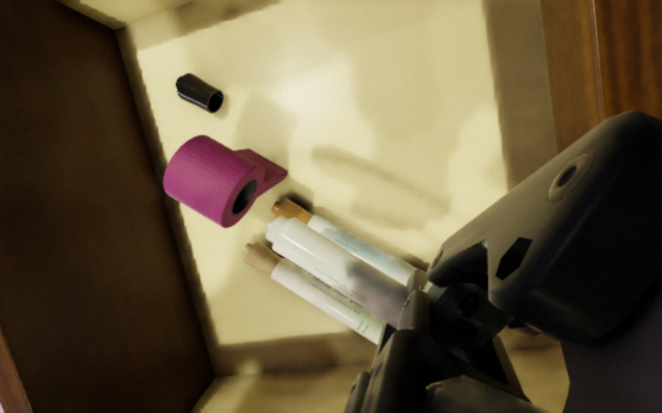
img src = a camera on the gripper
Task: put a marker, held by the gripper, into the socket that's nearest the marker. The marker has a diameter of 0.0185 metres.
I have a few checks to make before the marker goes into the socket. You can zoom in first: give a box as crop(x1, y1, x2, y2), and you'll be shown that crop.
crop(190, 153, 450, 413)
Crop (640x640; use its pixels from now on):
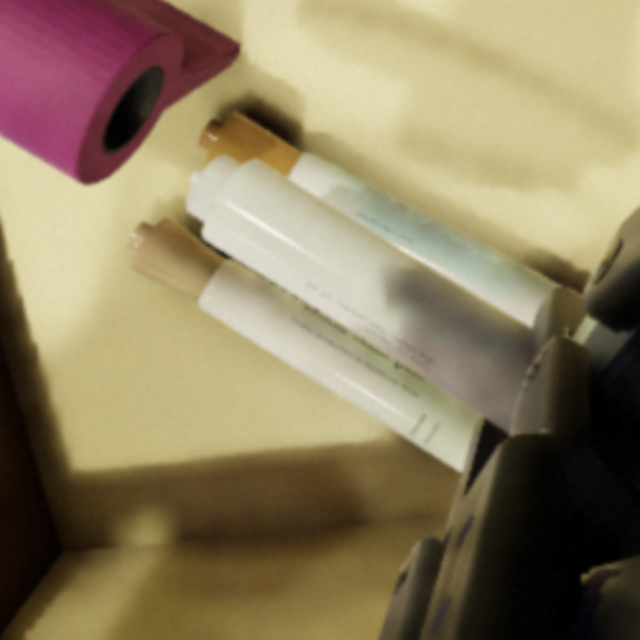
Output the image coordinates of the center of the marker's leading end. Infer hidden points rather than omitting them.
(192, 174)
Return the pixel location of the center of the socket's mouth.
(134, 110)
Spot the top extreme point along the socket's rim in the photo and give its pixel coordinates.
(158, 71)
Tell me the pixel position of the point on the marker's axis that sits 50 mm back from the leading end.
(412, 312)
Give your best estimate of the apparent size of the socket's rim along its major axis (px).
93 px
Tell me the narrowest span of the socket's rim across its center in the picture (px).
31 px
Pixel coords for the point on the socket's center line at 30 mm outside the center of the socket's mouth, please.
(255, 180)
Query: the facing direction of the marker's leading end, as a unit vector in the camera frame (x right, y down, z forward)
[-0.85, -0.49, 0.22]
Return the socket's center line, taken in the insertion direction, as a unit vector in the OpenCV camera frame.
[-0.87, -0.49, 0.06]
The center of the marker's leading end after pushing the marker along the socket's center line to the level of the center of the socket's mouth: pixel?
(106, 124)
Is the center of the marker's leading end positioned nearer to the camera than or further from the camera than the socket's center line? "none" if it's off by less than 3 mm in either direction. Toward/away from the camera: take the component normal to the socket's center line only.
Nearer
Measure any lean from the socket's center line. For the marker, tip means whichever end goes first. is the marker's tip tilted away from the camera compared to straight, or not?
yes
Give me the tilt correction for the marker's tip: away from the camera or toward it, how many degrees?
Toward the camera, 9°
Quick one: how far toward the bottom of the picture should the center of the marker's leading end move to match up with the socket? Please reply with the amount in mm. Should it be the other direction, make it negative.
-5.3
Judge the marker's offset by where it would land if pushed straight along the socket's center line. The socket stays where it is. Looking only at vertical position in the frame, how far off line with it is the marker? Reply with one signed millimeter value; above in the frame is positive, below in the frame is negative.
-5.3 mm
